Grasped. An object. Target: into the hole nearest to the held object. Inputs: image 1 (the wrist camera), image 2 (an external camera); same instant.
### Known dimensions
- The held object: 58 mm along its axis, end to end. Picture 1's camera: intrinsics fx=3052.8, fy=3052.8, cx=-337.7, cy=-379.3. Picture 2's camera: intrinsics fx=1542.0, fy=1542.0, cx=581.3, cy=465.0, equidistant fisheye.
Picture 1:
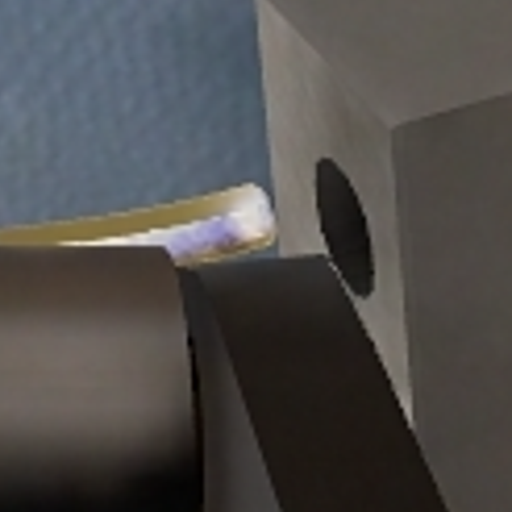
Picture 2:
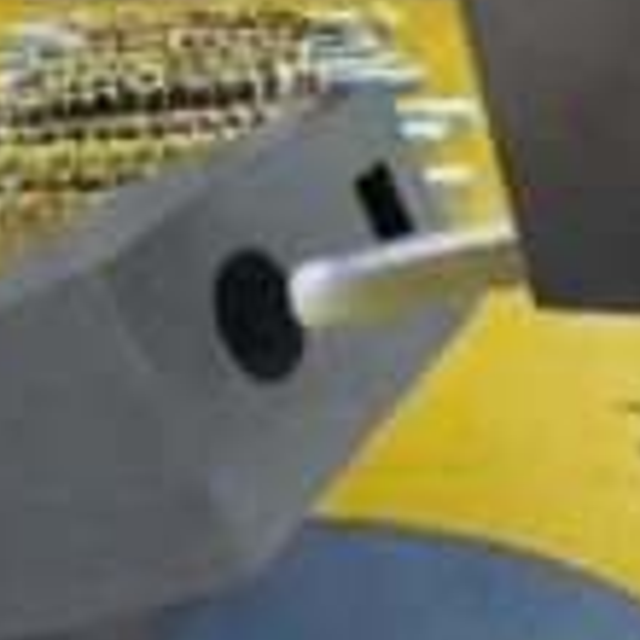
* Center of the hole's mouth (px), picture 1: (343, 227)
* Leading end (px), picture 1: (271, 214)
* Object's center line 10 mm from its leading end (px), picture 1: (93, 237)
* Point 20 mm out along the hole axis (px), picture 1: (4, 325)
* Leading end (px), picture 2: (301, 299)
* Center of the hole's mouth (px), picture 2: (261, 315)
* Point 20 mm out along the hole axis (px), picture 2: (601, 199)
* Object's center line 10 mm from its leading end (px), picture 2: (472, 265)
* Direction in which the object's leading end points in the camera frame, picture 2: [-0.88, 0.10, 0.46]
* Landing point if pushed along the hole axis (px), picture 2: (232, 323)
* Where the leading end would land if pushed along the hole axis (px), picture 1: (346, 192)
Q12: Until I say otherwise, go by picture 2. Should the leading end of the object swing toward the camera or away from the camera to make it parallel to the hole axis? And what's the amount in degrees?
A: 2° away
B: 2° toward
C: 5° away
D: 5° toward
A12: D
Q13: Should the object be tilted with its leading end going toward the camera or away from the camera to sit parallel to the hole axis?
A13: Toward
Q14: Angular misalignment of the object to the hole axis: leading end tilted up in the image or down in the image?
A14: Up
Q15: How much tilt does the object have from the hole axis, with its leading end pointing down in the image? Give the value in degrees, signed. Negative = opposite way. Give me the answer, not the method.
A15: -6
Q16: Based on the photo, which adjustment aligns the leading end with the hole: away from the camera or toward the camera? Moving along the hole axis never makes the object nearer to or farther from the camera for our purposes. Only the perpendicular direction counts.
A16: Away
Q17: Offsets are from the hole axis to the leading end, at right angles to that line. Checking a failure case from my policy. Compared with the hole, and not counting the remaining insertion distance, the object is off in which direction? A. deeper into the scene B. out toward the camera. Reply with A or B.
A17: B
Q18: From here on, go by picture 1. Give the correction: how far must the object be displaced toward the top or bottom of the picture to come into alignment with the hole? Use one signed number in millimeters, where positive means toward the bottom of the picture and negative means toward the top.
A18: +1.8 mm
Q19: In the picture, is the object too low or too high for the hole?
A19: It's too high in the picture.
